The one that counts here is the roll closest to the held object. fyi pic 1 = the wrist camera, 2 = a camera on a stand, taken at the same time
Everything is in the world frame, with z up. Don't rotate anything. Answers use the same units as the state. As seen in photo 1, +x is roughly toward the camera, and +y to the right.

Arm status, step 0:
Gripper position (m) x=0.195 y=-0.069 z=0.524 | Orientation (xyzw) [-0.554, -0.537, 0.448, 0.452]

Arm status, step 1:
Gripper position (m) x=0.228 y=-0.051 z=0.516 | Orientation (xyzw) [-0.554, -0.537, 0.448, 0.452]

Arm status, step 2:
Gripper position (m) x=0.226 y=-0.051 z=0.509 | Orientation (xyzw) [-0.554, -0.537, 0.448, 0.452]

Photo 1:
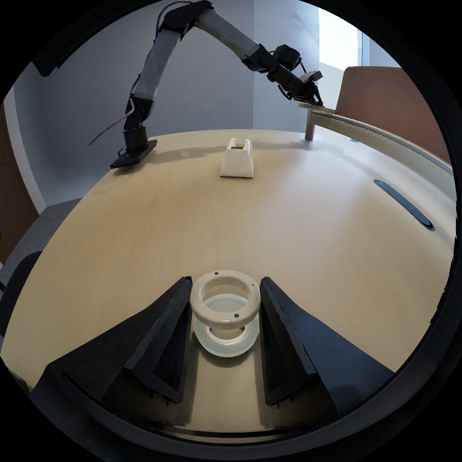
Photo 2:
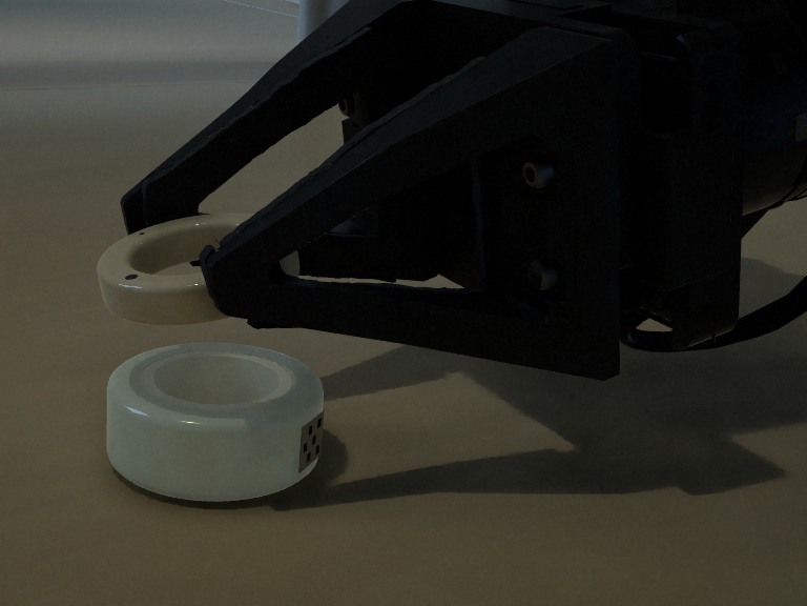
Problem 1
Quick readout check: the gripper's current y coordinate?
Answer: -0.051 m
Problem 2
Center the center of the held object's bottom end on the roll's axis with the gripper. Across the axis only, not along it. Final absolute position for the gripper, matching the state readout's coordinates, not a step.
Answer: x=0.230 y=-0.051 z=0.509
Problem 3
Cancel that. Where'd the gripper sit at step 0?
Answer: x=0.195 y=-0.069 z=0.524
